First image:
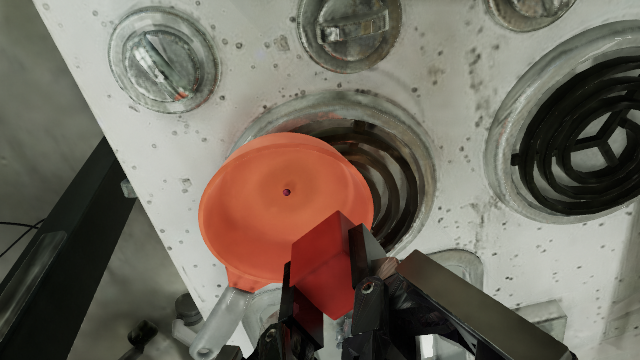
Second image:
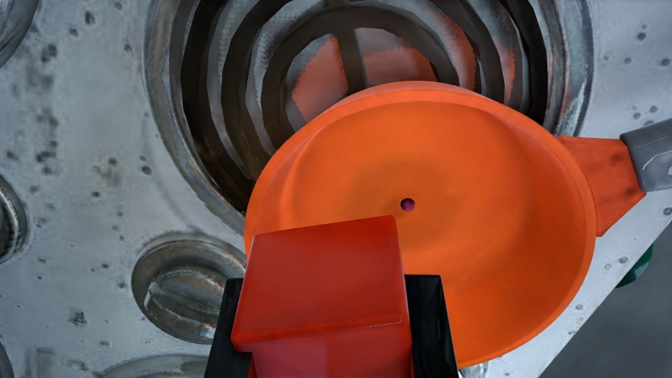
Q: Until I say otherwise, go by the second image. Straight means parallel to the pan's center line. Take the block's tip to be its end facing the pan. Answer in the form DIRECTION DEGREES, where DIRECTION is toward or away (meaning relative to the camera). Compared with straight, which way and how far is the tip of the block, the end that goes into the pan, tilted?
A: toward 3
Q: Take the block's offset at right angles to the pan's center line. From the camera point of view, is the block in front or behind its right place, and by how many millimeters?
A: In front, 10 mm
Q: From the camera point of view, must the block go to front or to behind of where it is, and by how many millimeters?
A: To behind, 10 mm
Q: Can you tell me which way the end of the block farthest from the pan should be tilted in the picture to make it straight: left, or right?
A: Left
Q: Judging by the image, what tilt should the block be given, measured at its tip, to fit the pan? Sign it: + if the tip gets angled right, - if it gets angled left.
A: 4°
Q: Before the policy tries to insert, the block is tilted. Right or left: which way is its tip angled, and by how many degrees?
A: Left, 4 degrees
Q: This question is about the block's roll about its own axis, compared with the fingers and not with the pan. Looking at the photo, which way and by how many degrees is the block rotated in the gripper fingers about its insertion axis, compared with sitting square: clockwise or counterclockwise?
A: counterclockwise, 8°
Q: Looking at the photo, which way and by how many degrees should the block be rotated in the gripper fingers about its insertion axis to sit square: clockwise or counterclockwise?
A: clockwise, 8°
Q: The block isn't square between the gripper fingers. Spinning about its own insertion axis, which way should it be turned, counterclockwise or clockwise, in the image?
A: clockwise
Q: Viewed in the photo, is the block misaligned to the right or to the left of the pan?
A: Left
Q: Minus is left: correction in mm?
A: 19 mm
